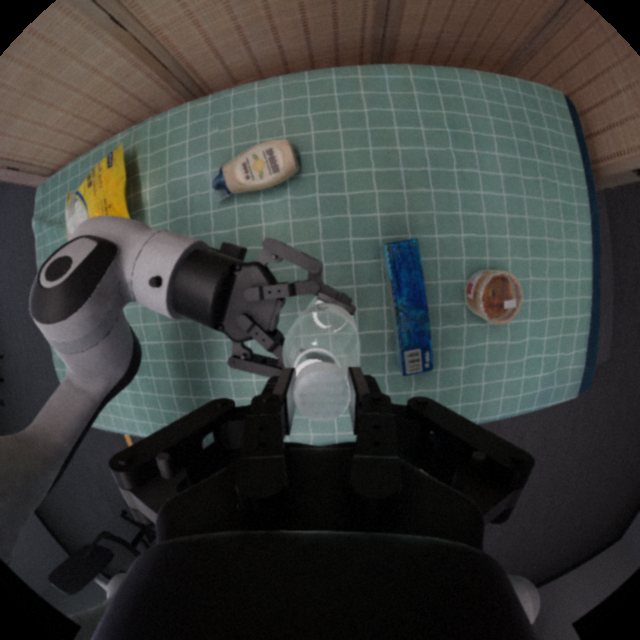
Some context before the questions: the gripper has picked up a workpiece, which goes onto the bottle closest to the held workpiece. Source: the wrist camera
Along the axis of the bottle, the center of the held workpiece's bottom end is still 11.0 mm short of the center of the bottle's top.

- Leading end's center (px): [321, 386]
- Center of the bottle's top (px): [315, 379]
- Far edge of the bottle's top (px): [311, 398]
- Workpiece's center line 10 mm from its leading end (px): [321, 394]
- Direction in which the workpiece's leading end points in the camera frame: [0.00, -0.19, 0.98]
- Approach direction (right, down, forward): [0.08, -0.21, 0.97]
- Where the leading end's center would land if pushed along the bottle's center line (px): [323, 379]
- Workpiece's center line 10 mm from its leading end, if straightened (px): [320, 394]
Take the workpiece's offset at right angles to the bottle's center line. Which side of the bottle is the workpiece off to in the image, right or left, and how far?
Right, 4.7 mm
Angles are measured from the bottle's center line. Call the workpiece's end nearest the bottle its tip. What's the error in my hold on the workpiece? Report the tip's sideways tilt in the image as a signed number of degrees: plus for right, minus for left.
-4°
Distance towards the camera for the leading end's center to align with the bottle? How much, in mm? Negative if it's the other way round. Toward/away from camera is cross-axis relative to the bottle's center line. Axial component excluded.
-1.3
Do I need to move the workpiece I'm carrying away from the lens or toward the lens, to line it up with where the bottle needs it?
I need to move it away from the lens.
